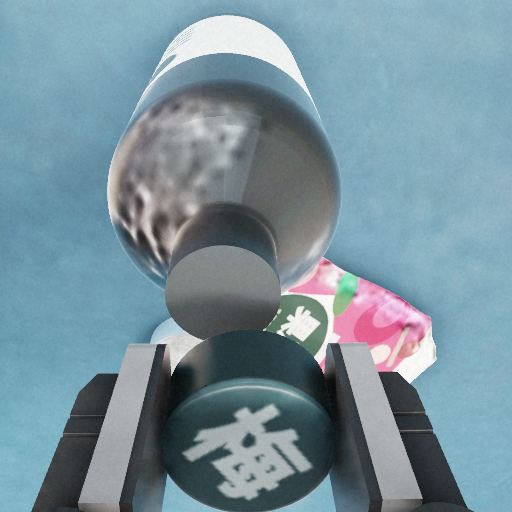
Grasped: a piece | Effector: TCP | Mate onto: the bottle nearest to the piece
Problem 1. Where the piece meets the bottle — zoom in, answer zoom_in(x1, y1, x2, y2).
zoom_in(110, 212, 410, 512)
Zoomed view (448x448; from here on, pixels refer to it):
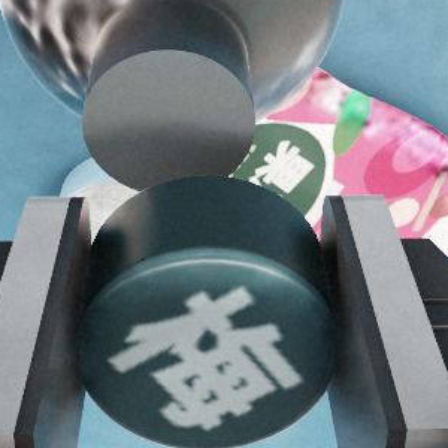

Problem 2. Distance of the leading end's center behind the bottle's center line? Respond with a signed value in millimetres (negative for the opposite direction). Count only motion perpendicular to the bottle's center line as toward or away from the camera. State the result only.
10.2

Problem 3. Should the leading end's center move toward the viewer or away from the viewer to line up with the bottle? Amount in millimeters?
10.2 mm toward

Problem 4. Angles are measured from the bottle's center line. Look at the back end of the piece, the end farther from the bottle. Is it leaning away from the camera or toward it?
Toward it

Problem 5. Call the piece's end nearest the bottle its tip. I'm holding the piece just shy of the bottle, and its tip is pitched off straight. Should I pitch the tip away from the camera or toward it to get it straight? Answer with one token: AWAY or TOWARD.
TOWARD
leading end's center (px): (206, 273)
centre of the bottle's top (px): (168, 126)
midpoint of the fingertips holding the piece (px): (206, 291)
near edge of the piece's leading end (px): (207, 173)
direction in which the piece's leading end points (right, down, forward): [-0.02, -0.44, 0.90]
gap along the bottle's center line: 18.3 mm
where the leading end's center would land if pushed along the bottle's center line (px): (203, 185)
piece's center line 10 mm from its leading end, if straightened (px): (207, 333)
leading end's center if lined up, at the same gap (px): (166, 209)
